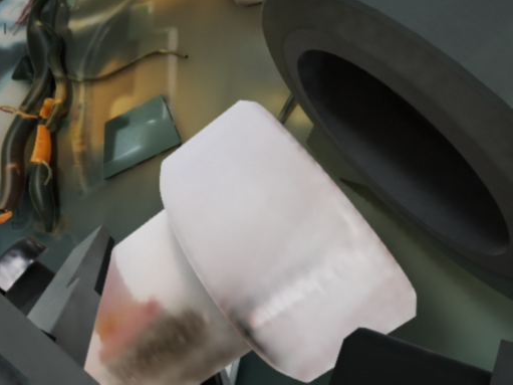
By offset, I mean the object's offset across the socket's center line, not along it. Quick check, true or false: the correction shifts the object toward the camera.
False
